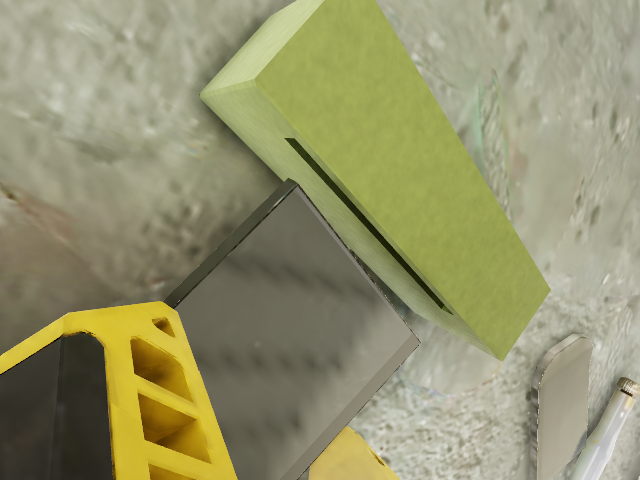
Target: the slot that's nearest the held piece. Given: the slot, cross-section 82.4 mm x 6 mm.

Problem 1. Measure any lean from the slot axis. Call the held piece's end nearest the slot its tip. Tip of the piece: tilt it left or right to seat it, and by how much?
Left by 6°
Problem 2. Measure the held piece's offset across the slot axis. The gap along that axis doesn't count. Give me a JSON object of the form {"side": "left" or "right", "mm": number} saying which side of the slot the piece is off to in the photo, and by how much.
{"side": "right", "mm": 3}
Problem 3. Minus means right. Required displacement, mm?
3 mm
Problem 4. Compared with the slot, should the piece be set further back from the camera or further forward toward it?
Further forward
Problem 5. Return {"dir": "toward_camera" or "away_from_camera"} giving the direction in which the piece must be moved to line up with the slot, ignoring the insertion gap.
{"dir": "toward_camera"}
